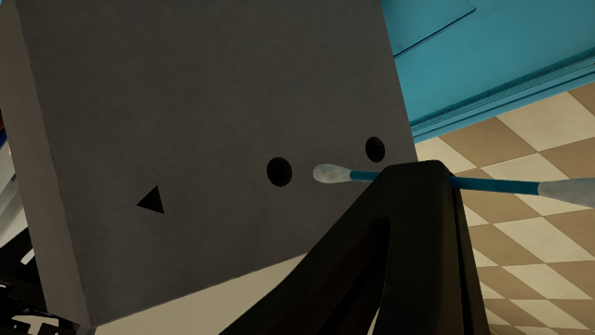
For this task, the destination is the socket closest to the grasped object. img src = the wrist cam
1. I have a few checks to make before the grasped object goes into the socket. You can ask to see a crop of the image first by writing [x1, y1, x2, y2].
[160, 30, 400, 270]
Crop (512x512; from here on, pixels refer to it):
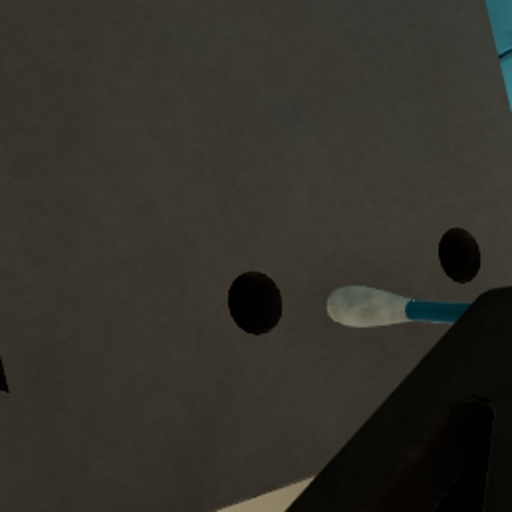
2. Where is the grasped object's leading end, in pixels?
(332, 304)
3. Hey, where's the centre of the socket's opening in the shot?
(255, 302)
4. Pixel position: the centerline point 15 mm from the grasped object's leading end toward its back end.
(416, 310)
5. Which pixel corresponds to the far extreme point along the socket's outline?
(281, 296)
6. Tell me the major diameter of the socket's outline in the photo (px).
65
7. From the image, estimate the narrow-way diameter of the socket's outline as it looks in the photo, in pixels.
54
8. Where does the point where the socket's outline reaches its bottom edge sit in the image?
(263, 334)
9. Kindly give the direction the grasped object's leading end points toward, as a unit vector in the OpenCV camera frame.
[-0.58, -0.04, 0.81]
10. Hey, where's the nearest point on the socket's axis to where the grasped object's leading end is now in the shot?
(372, 273)
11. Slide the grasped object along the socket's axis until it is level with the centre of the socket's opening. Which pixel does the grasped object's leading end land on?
(218, 330)
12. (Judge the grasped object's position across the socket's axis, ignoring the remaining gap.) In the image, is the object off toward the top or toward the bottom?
Bottom
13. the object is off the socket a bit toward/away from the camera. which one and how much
toward, 7.0 mm
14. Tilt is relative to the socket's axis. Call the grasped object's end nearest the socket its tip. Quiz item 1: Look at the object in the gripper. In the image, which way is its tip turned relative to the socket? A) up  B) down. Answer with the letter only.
A
